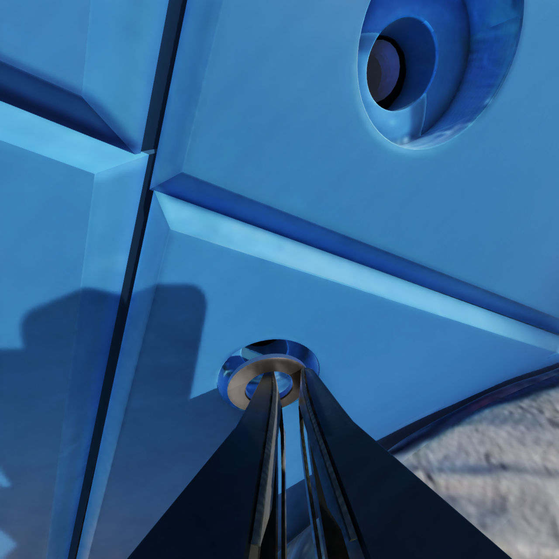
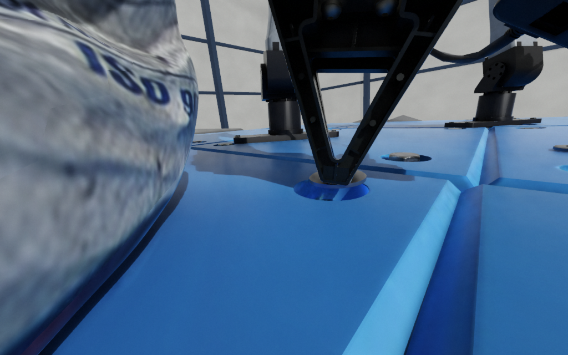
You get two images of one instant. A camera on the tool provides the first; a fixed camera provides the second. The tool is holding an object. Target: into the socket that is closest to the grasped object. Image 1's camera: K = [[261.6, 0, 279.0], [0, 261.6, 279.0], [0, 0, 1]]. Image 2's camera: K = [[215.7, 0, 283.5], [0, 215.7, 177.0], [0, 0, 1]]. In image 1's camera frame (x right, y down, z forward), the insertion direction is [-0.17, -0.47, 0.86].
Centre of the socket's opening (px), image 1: (270, 379)
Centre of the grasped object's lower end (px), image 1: (268, 381)
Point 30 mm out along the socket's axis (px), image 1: (284, 461)
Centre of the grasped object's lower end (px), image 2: (337, 179)
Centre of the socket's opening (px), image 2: (330, 187)
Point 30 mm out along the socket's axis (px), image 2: (330, 131)
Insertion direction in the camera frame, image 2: [0.05, 0.96, 0.26]
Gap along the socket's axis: 0.42 cm
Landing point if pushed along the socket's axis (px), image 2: (336, 187)
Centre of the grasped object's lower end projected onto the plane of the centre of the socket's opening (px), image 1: (266, 373)
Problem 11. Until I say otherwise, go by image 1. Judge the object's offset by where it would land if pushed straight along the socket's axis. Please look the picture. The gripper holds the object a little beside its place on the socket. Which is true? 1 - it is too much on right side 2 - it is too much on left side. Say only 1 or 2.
2
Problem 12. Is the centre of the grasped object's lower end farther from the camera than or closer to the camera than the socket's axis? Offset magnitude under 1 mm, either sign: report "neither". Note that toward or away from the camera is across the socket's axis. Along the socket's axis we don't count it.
Closer
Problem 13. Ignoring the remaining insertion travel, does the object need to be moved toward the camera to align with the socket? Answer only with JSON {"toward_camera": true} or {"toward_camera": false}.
{"toward_camera": false}
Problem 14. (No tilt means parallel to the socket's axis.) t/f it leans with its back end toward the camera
false
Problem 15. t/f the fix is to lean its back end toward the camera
true
